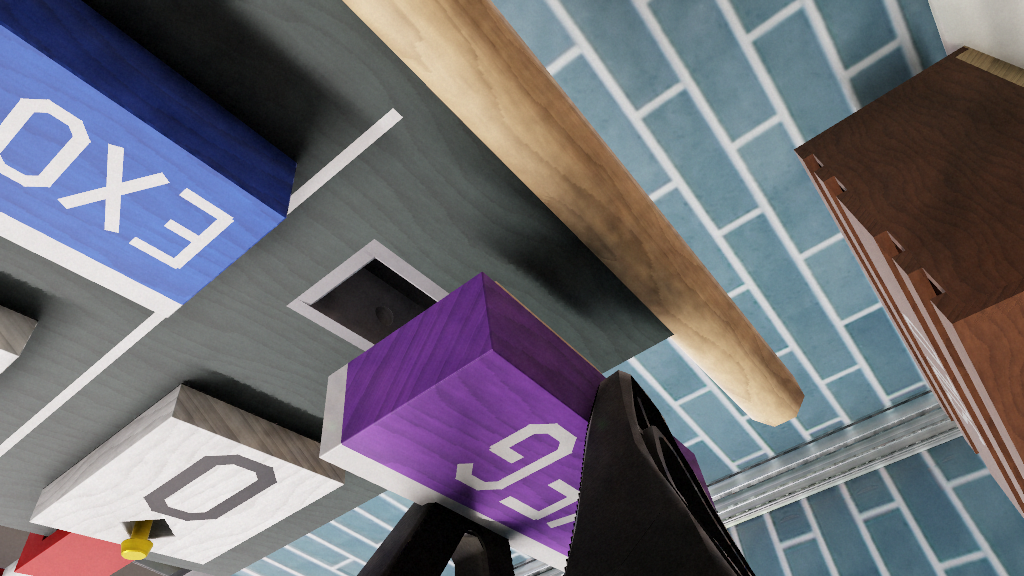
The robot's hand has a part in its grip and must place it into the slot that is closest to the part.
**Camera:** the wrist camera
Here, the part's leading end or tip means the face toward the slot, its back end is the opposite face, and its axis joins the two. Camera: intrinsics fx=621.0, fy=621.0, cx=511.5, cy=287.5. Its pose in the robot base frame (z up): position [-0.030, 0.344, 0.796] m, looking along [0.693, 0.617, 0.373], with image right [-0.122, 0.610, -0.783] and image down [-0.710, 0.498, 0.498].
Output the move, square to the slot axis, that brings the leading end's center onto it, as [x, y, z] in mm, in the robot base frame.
[-0.3, -9.4, 23.7]

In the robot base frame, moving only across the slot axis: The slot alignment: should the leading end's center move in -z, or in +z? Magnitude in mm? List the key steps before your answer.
Move right ≈ -24.6 mm, along [0.01, 0.61, -0.80]
Move away from the camera ≈ 6.8 mm, along [-0.01, 0.80, 0.61]
z: -24.6 × -0.8 + 6.8 × 0.61 = 23.8 mm
Final answer: 23.8 mm +z

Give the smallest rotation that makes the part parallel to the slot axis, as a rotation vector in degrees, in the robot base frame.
[0, 1, -2]

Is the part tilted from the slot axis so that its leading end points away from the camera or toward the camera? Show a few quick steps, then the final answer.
Leading end at [521, 344]
30 mm back along its center line: [543, 464]
If it were straight, that would be at [544, 468]
The difference has a component of 3.6 px toward the camera
At about 2.71 px/mm, that's 3.6 / 2.71 = 1.3 mm
Its back end leans asin(1.3 / 30) = 2° that way, so its leading end points away from the camera
Final answer: Away

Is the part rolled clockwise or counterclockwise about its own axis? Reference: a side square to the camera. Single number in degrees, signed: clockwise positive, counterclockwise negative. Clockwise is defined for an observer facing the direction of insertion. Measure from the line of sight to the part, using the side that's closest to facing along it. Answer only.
-30

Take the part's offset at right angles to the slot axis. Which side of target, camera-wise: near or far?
Near.

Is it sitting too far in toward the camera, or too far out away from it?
Too far in toward the camera

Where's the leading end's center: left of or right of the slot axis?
Right

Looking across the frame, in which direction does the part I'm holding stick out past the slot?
To the right.

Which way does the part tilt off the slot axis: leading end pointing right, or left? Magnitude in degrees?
0 deg

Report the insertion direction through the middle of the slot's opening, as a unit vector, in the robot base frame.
[1.00, 0.00, 0.01]
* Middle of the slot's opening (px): [411, 327]
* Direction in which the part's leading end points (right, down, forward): [-0.13, -0.67, 0.73]
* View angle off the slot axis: 48 deg
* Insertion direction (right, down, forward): [-0.13, -0.70, 0.70]
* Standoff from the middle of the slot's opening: 14.5 mm
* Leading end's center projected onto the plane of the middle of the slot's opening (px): [512, 296]
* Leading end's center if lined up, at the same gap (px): [412, 375]
